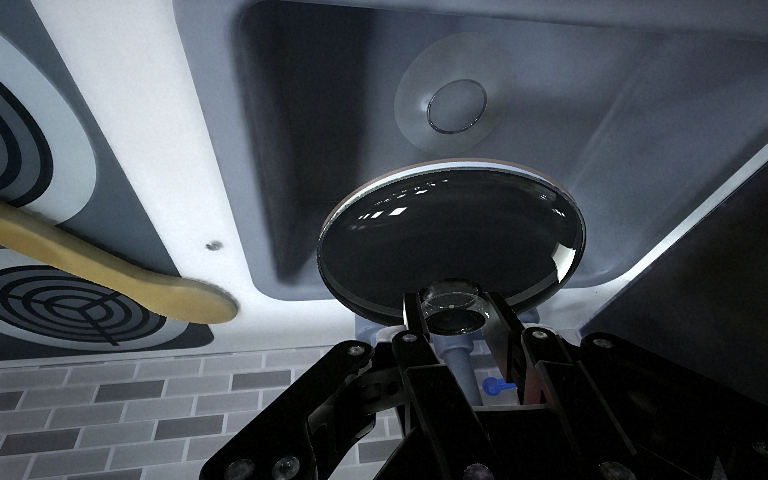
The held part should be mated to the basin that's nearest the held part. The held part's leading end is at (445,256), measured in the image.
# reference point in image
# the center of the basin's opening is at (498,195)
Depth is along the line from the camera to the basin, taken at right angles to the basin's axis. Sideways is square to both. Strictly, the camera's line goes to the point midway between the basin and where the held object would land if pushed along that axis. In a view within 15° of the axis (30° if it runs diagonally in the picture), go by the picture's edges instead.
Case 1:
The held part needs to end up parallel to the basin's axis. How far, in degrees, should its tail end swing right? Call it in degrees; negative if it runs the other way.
6.8
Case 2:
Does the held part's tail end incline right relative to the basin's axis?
no
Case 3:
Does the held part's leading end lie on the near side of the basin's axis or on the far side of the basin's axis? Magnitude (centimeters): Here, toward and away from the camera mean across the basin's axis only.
far side, 0.45 cm
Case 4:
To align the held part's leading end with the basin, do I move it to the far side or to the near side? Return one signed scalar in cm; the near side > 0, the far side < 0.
0.45
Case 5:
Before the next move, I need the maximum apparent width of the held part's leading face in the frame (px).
265 px
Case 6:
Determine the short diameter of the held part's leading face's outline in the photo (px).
152 px
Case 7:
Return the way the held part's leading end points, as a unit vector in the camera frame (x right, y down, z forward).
[-0.01, -0.79, 0.61]
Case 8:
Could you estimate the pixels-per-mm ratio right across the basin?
2.1
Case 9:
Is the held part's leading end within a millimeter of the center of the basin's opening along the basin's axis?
no
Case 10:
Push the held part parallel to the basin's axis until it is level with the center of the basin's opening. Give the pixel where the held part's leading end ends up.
(435,224)
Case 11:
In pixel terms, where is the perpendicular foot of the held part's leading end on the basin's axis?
(513,227)
